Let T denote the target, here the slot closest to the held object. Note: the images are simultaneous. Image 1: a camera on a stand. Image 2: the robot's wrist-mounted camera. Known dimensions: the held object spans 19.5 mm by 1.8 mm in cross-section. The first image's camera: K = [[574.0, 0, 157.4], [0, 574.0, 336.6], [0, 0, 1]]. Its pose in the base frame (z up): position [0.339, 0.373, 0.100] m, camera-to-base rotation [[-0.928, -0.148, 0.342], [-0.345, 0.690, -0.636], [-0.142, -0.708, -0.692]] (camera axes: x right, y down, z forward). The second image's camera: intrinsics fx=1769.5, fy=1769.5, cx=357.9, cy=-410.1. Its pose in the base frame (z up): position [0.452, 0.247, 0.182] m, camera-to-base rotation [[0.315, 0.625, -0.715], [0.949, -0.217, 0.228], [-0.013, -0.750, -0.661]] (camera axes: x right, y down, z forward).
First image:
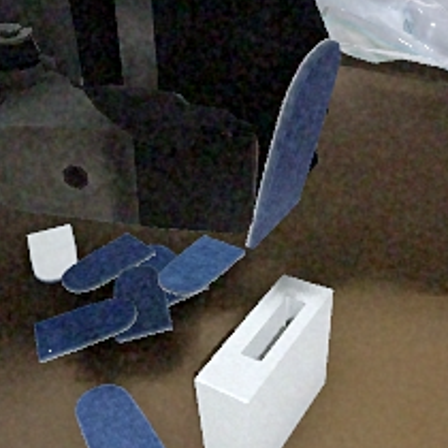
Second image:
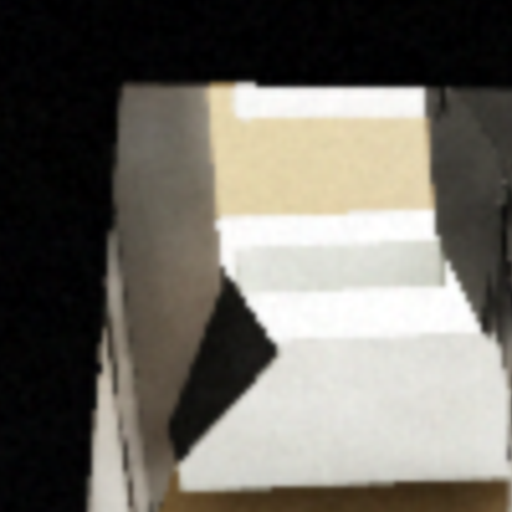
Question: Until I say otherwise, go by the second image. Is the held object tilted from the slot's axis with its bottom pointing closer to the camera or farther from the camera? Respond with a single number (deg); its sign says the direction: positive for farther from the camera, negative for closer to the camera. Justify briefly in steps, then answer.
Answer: If it were straight, the held object would be seen about 32° from end-on
It's seen about 46° from end-on
Its upper end leans 46 - 32 = 14° farther from the camera, so its bottom points closer to the camera
Answer: -14

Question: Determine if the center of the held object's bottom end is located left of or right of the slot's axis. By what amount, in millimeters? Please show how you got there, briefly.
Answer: Bottom at (335, 111), slot at (338, 266)
Gap along the axis ≈ 30.3 mm
Pushed straight in, it lands at (341, 267)
Its miss has a component of 3.0 px right
Scale that way ≈ 9.23 px/mm
Offset = 3.0 / 9.23 = 0.3 mm
Answer: right, 0.3 mm
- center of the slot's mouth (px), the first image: (274, 327)
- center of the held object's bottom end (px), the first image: (273, 223)
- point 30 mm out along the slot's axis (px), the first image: (274, 223)
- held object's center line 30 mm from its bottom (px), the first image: (311, 86)
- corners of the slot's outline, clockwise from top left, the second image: (231, 247), (443, 238), (447, 286), (230, 295)
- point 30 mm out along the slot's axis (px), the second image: (332, 113)
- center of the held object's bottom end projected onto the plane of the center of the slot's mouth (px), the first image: (273, 328)
